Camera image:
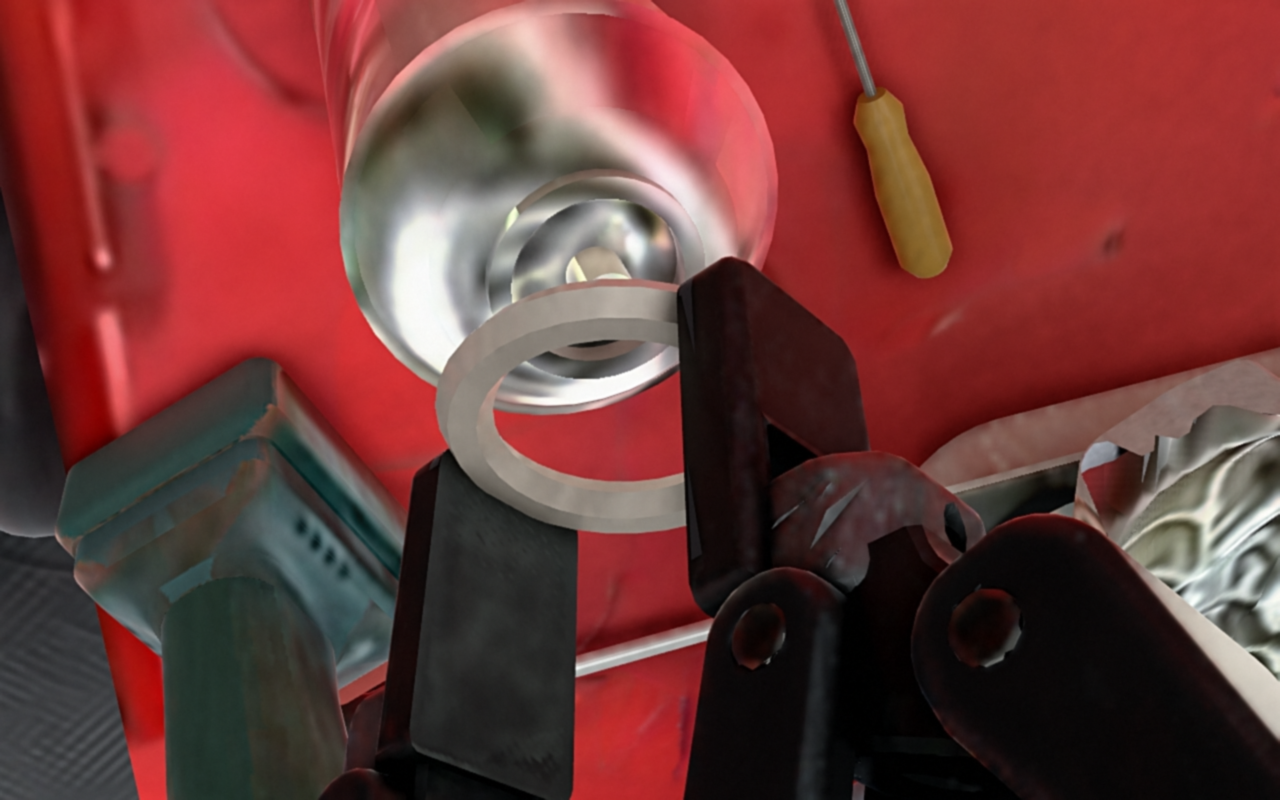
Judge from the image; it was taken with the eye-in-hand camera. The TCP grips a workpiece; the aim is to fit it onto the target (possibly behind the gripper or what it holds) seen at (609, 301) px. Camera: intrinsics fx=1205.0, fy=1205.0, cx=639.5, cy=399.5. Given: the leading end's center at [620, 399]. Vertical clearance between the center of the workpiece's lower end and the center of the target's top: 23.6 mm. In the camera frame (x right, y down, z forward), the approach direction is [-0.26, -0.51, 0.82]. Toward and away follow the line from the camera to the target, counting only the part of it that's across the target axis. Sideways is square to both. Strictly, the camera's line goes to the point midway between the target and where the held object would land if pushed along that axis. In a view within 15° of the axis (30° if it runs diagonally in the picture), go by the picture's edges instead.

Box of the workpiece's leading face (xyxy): [444, 272, 795, 500]
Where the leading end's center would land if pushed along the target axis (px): [576, 306]
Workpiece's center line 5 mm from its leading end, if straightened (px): [631, 422]
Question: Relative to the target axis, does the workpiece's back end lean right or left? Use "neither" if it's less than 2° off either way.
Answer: Left
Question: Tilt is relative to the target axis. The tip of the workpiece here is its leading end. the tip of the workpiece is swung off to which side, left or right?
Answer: right
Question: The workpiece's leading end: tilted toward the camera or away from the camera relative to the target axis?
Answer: Toward
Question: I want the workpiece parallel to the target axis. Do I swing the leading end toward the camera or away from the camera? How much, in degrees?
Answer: Away, 12°
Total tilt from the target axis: 23°
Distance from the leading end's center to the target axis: 4 mm
